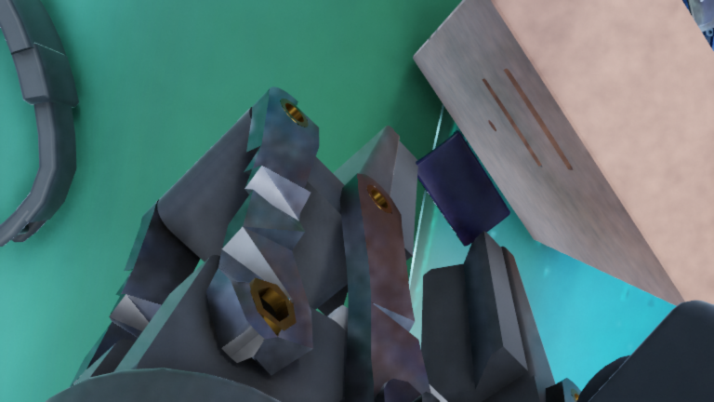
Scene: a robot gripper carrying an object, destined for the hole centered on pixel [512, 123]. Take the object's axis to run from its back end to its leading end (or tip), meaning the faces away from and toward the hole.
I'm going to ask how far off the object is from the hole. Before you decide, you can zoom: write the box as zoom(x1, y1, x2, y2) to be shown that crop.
zoom(370, 0, 650, 280)
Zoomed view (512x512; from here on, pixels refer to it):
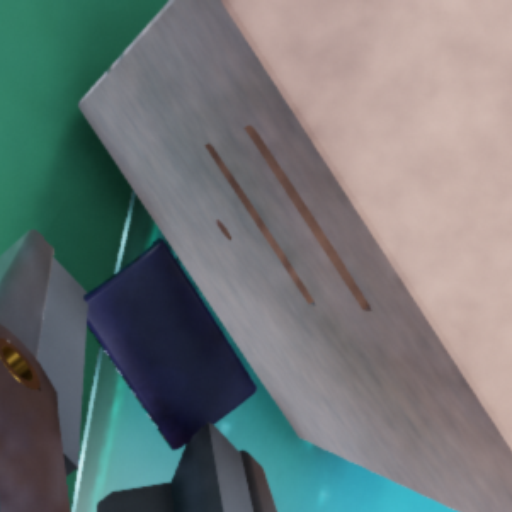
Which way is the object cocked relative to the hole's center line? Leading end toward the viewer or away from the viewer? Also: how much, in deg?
0°
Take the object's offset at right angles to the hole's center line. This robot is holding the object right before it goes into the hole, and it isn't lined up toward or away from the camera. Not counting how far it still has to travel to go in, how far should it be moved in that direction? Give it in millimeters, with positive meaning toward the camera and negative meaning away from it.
-8.1 mm
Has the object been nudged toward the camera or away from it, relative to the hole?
Toward it
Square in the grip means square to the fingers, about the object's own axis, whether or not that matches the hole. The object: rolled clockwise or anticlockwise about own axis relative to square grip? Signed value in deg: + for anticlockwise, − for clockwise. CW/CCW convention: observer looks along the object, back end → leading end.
-8
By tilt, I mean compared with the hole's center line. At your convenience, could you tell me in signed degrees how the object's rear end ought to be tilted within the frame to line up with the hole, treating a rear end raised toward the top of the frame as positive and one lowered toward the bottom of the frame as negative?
+2°
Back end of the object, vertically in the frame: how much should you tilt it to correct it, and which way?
2°, up
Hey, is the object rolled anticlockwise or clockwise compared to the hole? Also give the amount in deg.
Clockwise, 15°
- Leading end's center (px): [211, 316]
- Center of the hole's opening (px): [261, 225]
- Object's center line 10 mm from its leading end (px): [154, 358]
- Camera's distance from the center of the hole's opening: 18.5 cm
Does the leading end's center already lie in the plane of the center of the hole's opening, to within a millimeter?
No
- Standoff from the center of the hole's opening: 15.2 mm
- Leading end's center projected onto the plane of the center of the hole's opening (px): [299, 255]
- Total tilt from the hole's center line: 2°
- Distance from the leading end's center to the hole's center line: 10.6 mm
